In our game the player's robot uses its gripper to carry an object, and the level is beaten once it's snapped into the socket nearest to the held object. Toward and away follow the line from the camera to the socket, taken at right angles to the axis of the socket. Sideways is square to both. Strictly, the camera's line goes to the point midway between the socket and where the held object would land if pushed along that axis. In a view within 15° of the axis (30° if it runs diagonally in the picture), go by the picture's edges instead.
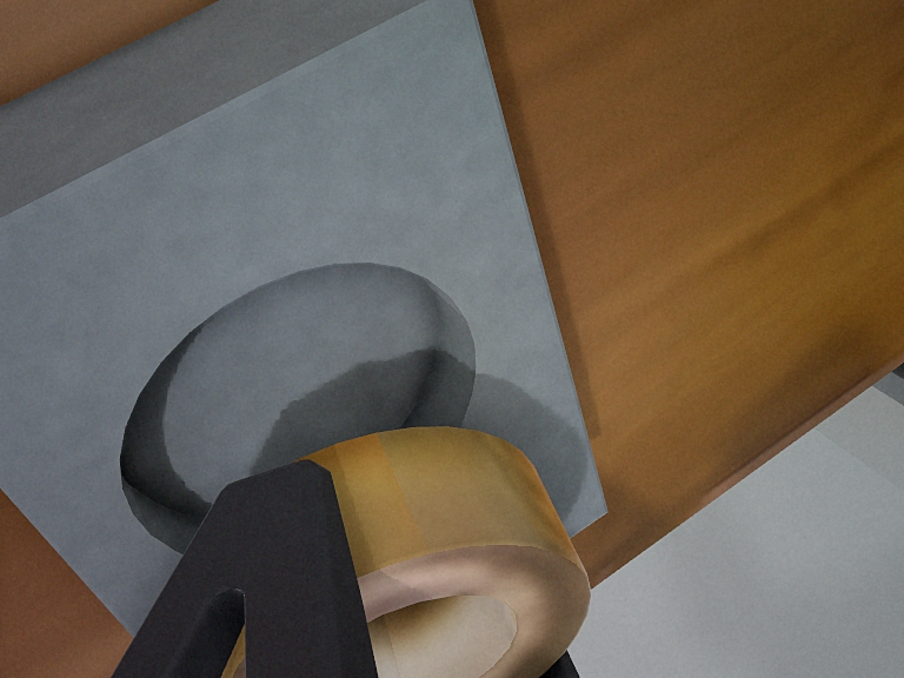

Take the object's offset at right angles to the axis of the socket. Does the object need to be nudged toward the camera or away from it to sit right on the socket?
Toward it
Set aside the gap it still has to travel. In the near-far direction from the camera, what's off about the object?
It's too far from the camera.
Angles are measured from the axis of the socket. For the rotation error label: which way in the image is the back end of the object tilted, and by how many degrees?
Left, 15°
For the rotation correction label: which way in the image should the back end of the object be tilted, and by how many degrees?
Right, 15°
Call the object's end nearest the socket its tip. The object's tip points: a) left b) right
b
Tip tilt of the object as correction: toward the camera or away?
As correction, the tip should be tilted 5° away from the camera.
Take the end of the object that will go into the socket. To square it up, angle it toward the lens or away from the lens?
Away from the lens
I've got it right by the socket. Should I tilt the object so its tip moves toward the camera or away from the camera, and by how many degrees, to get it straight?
Tip away from the camera, 5°
